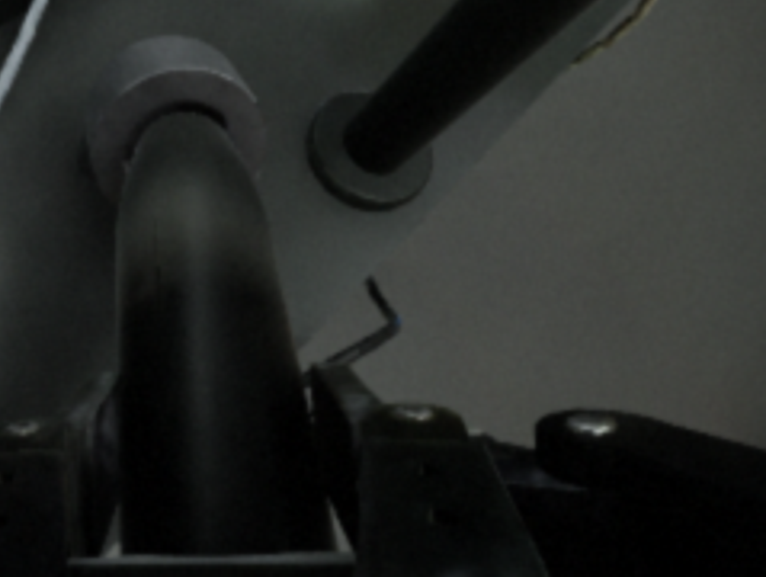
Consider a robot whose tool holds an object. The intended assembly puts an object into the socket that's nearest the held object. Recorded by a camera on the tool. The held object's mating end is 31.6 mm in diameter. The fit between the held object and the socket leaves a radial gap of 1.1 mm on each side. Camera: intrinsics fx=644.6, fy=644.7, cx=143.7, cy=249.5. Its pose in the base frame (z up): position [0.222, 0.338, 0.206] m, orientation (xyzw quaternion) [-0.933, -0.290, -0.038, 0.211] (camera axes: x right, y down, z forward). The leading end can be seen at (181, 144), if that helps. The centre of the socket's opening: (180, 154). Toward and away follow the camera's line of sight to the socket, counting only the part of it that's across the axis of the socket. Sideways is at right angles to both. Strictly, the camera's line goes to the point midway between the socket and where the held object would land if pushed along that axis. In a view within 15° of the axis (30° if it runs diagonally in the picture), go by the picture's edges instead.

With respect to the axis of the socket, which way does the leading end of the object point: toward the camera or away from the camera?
Toward
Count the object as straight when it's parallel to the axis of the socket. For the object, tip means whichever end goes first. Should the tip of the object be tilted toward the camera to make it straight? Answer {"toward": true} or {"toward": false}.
{"toward": false}
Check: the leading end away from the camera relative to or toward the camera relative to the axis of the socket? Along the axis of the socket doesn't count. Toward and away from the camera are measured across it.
Toward
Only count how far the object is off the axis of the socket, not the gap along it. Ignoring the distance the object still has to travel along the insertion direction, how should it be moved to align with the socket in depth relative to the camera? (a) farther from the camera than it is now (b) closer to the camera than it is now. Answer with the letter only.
a
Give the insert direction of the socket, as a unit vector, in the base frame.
[-0.48, 0.70, -0.53]
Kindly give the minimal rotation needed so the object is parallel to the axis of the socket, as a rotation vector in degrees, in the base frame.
[-14, -8, 2]
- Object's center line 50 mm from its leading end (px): (198, 289)
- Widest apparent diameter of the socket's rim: 115 px
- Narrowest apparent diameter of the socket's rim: 99 px
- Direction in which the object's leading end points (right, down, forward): [-0.04, -0.79, 0.61]
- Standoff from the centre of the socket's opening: 5 mm
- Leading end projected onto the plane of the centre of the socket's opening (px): (179, 136)
